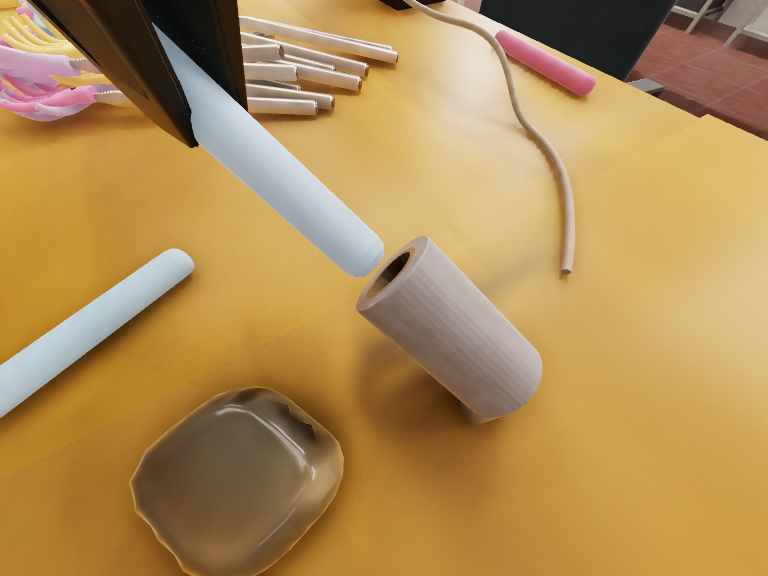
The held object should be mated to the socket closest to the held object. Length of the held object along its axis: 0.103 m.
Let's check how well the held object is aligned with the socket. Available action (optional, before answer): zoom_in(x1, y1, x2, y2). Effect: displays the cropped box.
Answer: zoom_in(240, 140, 480, 380)
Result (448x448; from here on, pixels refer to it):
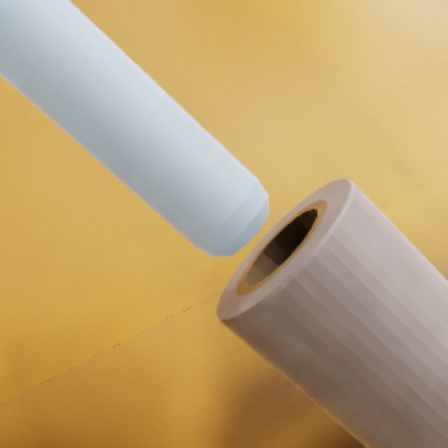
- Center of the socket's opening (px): [280, 247]
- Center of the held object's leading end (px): [252, 237]
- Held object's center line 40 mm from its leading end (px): [30, 34]
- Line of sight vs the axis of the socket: 76 degrees
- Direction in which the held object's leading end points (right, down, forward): [0.73, 0.65, 0.22]
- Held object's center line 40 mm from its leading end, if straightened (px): [29, 28]
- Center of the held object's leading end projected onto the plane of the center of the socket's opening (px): [274, 257]

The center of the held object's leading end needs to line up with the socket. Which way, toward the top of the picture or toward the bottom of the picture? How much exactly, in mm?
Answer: Up, 2 mm

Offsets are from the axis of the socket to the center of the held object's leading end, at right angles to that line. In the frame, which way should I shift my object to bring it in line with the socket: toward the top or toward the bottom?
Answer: top

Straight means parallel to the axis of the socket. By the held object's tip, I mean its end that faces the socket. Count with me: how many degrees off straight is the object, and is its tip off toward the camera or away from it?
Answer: 2 degrees, toward the camera.

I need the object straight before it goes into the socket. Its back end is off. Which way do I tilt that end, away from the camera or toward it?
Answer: Toward the camera.
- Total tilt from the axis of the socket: 3 degrees
